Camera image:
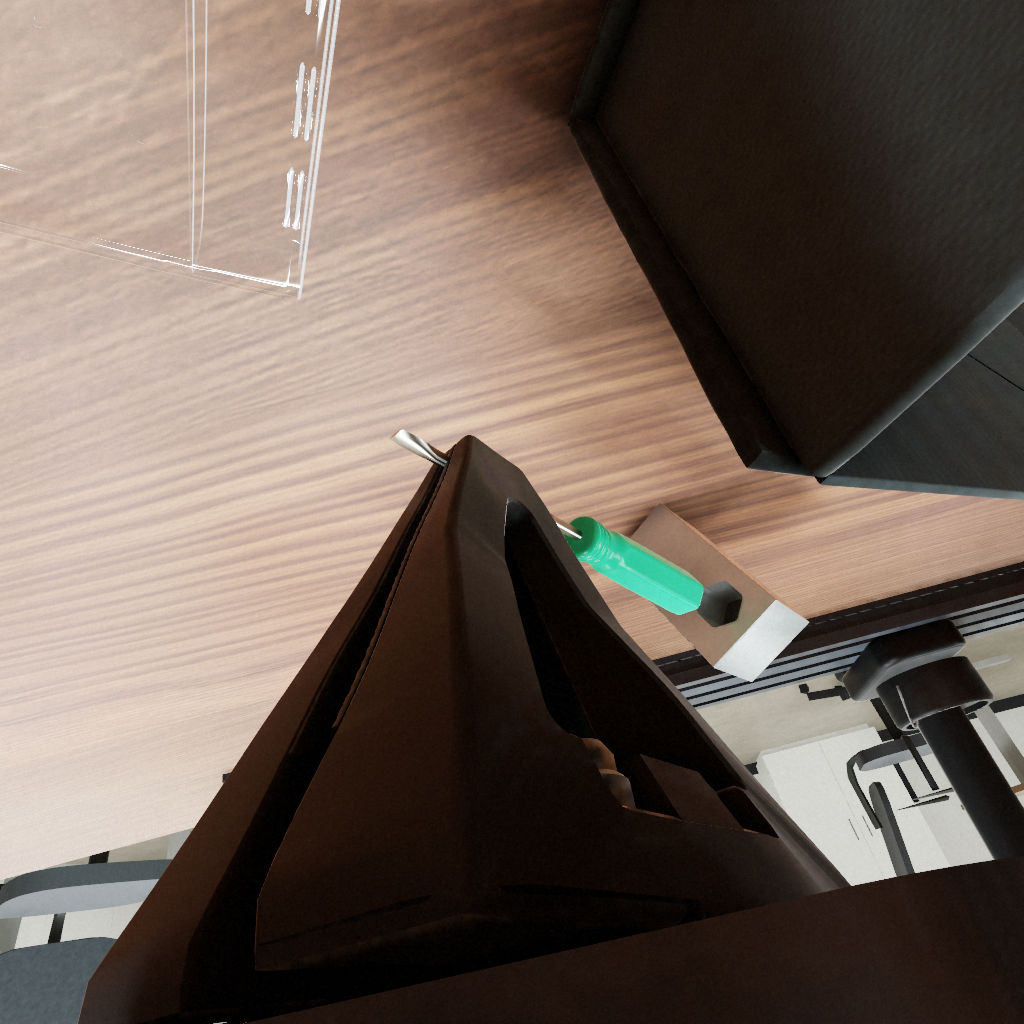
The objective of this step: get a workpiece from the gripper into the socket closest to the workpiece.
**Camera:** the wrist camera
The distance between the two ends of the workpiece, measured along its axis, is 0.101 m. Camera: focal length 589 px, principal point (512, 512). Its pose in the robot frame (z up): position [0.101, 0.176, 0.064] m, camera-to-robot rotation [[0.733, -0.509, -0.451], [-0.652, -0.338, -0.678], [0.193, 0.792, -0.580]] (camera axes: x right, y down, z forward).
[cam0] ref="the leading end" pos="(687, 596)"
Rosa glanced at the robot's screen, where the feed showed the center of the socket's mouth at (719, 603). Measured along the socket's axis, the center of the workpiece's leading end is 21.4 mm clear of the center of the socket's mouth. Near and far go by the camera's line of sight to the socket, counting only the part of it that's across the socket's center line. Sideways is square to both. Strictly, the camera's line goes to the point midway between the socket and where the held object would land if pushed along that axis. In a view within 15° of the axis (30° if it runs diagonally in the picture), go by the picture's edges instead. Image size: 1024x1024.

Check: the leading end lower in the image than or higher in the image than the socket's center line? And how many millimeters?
Lower, 2.4 mm
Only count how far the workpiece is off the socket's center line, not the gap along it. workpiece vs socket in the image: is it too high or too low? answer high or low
low
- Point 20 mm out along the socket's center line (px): (689, 587)
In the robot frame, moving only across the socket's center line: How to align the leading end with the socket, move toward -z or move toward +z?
-z
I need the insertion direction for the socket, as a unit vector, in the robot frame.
[0.00, -1.00, 0.00]
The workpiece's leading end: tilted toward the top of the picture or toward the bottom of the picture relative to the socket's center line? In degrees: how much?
0 deg
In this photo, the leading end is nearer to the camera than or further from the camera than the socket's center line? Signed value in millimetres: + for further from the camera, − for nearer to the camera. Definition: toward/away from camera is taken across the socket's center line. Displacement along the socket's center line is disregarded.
-1.7
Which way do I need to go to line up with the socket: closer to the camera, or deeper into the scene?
Deeper into the scene.
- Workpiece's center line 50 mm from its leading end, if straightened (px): (581, 539)
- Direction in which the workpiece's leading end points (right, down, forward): [0.65, 0.35, 0.68]
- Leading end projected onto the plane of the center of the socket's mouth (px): (720, 613)
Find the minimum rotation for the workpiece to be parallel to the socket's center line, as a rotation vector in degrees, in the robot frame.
[0, 0, 0]
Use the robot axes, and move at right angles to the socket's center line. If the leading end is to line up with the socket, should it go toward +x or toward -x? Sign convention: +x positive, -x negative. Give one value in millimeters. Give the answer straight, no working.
+0.9
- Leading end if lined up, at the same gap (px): (686, 585)
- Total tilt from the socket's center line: 1 deg
